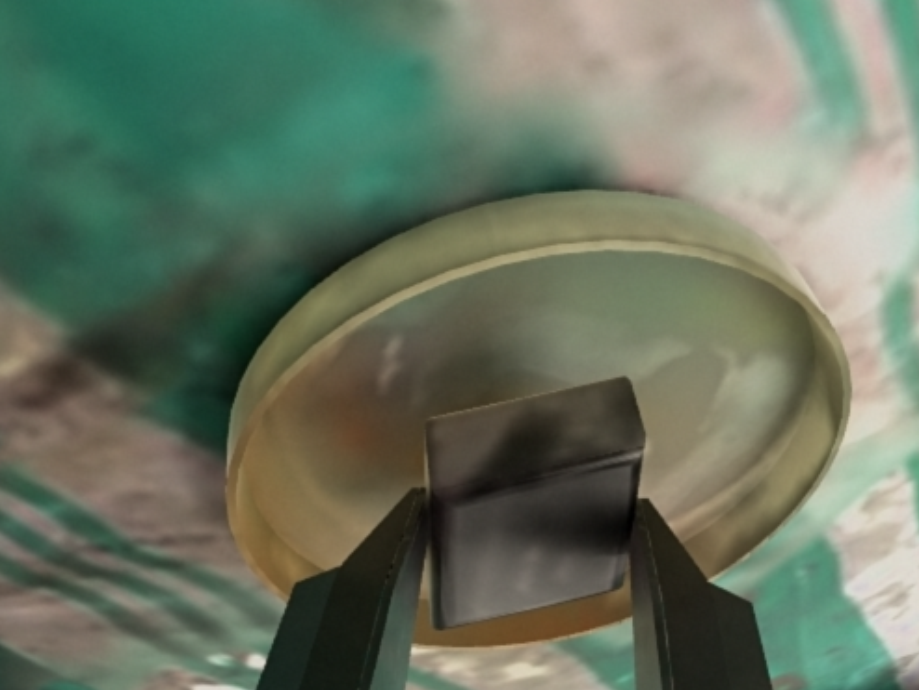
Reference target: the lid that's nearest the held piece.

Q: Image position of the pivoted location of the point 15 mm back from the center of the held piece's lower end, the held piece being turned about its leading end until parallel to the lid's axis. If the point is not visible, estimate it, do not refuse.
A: [533, 552]
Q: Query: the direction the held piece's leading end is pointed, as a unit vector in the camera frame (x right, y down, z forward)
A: [-0.13, -0.70, 0.70]
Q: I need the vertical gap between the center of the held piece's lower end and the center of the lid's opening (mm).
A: 3 mm
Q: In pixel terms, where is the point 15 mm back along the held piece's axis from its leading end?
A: [528, 553]
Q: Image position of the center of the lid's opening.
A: [553, 495]
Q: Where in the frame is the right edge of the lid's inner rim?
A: [842, 415]
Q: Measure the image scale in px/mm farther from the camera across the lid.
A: 3.3
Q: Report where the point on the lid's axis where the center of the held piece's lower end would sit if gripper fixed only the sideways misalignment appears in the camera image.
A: [556, 508]
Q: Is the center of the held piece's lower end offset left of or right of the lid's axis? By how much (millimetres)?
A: left, 5 mm
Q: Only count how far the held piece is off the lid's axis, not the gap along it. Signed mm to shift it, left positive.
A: -5 mm
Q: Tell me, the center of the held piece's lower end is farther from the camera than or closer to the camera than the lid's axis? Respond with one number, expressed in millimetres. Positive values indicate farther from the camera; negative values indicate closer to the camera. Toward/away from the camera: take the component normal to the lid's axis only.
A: -13
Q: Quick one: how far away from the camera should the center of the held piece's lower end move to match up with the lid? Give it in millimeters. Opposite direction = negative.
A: 13
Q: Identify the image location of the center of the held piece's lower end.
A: [515, 474]
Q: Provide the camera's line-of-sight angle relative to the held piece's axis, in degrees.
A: 54°
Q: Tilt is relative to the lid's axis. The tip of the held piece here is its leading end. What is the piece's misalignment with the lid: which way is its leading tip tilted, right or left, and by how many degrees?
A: Right, 3 degrees
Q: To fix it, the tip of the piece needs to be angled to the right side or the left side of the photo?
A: It needs to be angled to the left side.
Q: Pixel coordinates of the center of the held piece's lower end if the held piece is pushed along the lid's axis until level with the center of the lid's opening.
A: [511, 460]
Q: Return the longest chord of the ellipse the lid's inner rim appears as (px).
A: 621 px
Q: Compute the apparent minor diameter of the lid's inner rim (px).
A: 374 px
